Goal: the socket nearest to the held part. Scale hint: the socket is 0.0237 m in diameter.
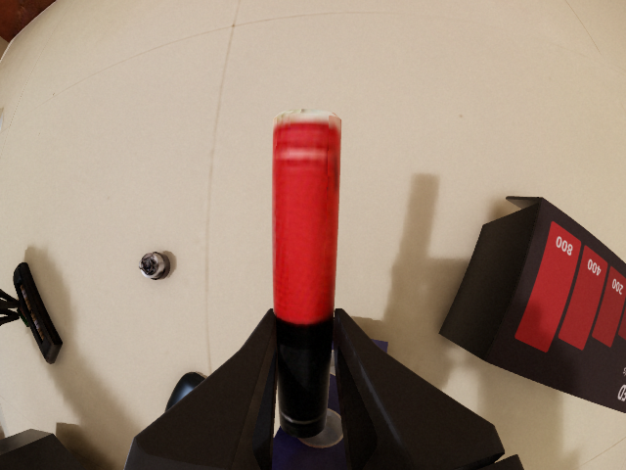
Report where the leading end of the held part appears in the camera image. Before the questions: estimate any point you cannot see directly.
(302, 422)
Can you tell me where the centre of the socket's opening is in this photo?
(319, 426)
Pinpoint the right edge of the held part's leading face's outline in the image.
(325, 424)
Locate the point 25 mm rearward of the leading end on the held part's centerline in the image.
(302, 387)
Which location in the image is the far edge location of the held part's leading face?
(305, 407)
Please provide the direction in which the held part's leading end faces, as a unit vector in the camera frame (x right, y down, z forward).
[-0.02, 0.98, 0.22]
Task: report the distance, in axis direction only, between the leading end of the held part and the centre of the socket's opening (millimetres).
2.8 mm
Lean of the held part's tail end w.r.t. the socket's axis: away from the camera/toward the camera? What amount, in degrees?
away, 4°
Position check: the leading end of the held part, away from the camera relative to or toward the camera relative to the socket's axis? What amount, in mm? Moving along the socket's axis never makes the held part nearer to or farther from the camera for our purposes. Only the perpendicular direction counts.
toward, 1.1 mm
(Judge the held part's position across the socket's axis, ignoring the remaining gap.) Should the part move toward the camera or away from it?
away
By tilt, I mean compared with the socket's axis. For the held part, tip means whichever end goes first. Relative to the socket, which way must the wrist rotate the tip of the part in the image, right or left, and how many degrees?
Left, 4 degrees
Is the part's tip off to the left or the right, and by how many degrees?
The right, 4°
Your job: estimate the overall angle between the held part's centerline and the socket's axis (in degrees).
6°
